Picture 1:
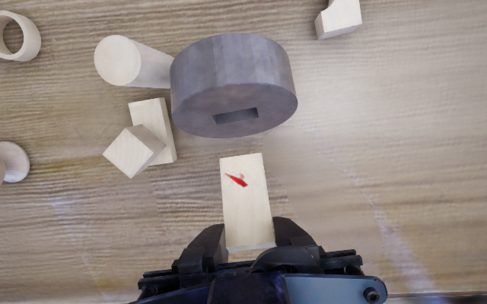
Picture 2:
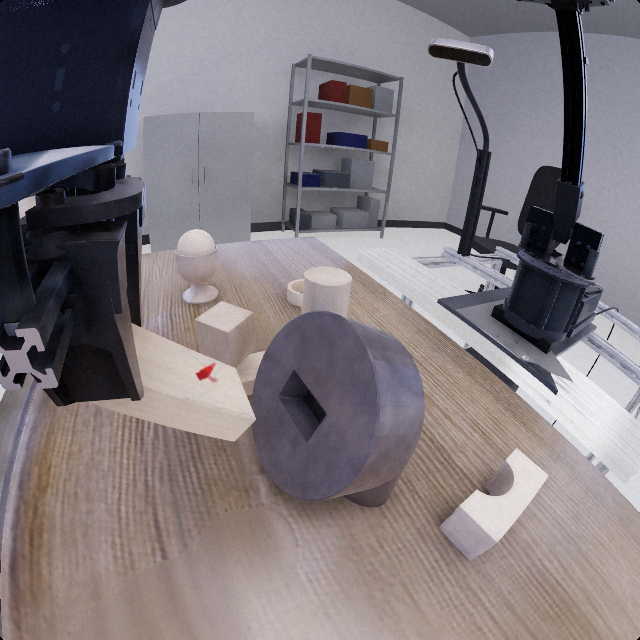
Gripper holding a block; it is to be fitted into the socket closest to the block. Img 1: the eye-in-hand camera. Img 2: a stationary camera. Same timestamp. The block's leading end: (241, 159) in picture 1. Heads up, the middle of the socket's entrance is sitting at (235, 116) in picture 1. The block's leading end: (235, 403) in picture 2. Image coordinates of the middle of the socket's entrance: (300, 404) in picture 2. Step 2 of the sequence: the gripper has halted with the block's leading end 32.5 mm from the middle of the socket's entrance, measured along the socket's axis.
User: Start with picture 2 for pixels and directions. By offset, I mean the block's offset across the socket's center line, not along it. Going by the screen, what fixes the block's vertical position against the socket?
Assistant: Bring it higher

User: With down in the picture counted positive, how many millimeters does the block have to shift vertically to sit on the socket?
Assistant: -2 mm

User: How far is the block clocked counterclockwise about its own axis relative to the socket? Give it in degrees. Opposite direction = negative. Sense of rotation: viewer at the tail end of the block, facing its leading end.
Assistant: -5

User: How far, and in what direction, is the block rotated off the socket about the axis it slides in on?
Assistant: 5 degrees clockwise

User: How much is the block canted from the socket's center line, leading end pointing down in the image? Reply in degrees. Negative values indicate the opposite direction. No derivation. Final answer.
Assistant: 8

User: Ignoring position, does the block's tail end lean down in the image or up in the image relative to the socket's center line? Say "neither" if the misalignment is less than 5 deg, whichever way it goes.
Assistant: Up

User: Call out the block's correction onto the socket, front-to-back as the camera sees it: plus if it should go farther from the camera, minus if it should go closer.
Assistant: -2 mm

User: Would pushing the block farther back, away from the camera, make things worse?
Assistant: Yes

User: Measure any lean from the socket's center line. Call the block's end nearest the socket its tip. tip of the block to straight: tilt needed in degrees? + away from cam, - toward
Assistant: -9°

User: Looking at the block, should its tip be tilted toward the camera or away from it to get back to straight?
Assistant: toward
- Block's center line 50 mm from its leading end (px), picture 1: (249, 230)
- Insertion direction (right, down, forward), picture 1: [-0.12, -0.95, 0.29]
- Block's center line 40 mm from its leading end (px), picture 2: (147, 374)
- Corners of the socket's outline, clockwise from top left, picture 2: (293, 368), (326, 413), (307, 442), (278, 396)
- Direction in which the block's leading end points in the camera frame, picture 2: [0.60, 0.39, 0.69]
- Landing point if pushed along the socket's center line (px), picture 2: (296, 408)
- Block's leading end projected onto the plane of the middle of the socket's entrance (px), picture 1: (235, 118)

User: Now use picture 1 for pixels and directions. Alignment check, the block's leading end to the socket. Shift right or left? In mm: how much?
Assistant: 0 mm

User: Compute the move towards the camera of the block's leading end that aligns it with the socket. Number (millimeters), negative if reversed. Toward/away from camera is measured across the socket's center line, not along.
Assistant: 3

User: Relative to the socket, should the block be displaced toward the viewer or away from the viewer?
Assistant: Toward the viewer
